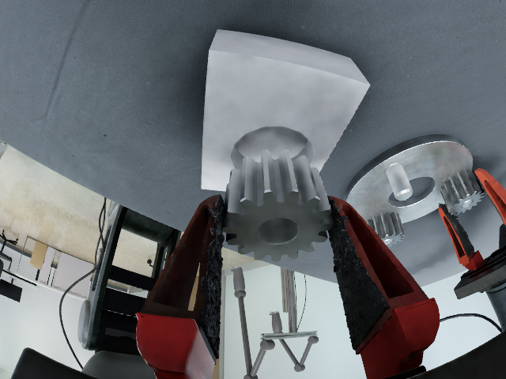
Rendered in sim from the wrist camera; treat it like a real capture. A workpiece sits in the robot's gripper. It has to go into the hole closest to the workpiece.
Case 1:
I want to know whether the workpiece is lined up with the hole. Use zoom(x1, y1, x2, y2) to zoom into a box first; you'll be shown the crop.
zoom(170, 40, 390, 260)
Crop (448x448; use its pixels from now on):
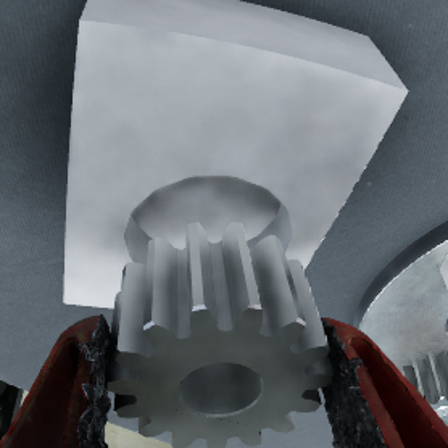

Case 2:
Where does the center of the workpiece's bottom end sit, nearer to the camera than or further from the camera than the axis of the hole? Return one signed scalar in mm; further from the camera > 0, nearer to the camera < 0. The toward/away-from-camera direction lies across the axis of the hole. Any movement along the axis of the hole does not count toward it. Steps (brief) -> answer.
Leading end at [212, 302], hole at [209, 240]
Gap along the axis ≈ 23.9 mm
Pushed straight in, it lands at [206, 224]
Its miss has a component of 16.1 px nearer to the camera
Scale that way ≈ 2.69 px/mm
Offset = 16.1 / 2.69 = 6.0 mm
=> -6.0

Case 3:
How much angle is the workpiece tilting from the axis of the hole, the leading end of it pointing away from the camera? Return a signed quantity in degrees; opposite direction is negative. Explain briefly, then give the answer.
If it were straight, the workpiece would be seen about 55° from end-on
It's seen about 41° from end-on
Its tail end leans 55 - 41 = 14° nearer to the camera, so its leading end points further from the camera
=> 14

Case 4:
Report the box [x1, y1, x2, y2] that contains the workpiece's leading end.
[117, 220, 306, 366]

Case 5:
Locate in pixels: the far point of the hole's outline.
[212, 290]

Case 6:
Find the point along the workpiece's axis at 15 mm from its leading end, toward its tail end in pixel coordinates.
[217, 352]

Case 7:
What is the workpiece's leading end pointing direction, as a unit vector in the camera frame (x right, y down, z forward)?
[0.00, -0.66, 0.75]

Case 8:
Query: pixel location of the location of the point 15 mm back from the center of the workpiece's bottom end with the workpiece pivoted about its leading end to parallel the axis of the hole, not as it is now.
[216, 362]

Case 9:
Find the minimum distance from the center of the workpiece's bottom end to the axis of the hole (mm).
6.0 mm
